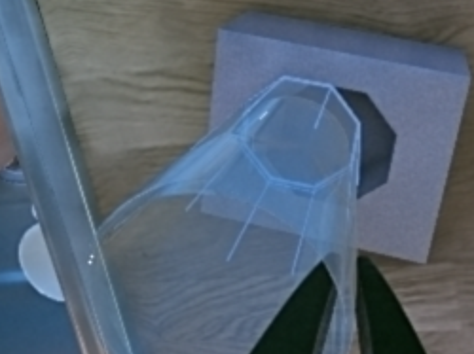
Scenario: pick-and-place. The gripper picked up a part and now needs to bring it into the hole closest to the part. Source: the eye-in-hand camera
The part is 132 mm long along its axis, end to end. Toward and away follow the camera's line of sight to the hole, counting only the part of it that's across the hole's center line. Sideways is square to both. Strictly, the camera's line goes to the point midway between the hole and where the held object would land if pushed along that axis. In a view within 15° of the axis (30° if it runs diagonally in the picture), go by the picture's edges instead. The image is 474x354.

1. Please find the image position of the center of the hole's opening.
[329, 146]
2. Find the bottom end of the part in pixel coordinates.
[300, 132]
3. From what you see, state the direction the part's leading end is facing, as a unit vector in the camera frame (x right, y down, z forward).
[0.15, -0.29, 0.95]
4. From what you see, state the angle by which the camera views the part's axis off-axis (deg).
25.5 deg
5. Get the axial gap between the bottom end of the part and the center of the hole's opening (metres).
0.0030 m
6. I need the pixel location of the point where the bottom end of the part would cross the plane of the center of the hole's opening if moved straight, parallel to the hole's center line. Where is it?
[301, 130]
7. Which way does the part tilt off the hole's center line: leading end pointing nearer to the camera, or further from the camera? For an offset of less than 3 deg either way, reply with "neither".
neither
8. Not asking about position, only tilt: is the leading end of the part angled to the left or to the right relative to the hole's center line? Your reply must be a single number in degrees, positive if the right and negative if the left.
-0.8
